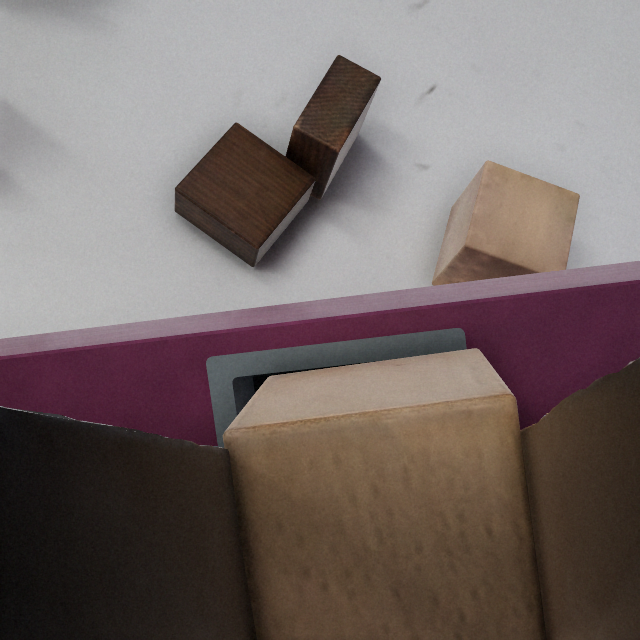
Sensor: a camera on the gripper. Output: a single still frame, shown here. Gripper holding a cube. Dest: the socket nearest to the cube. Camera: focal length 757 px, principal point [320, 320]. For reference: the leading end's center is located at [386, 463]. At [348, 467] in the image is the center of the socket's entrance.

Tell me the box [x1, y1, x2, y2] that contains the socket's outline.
[231, 353, 465, 575]
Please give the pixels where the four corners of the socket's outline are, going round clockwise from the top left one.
[231, 377], [442, 353], [465, 557], [259, 575]
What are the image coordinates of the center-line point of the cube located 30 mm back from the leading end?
[386, 553]
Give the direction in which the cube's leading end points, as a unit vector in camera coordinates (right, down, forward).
[0.09, -0.12, 0.99]
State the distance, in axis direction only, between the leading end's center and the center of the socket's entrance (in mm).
4.6 mm
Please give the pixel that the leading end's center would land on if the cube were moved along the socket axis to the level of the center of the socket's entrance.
[386, 454]
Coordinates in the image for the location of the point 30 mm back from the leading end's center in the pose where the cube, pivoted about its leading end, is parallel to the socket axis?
[388, 550]
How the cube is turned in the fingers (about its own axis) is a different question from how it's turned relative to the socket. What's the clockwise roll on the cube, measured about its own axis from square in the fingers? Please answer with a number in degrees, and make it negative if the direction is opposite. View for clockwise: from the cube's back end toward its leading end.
-1
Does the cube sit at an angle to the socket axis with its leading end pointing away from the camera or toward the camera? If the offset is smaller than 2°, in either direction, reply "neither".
neither
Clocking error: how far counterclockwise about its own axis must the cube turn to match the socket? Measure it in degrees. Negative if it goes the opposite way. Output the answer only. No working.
-1
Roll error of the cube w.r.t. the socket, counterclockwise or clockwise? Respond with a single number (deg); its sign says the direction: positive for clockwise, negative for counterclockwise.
-1
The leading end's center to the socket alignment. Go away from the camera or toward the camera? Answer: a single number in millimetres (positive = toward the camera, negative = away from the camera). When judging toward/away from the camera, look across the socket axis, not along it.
-2.4
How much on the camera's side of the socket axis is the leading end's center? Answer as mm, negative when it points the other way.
2.4
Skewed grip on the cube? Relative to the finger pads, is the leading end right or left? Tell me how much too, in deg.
Left, 1°
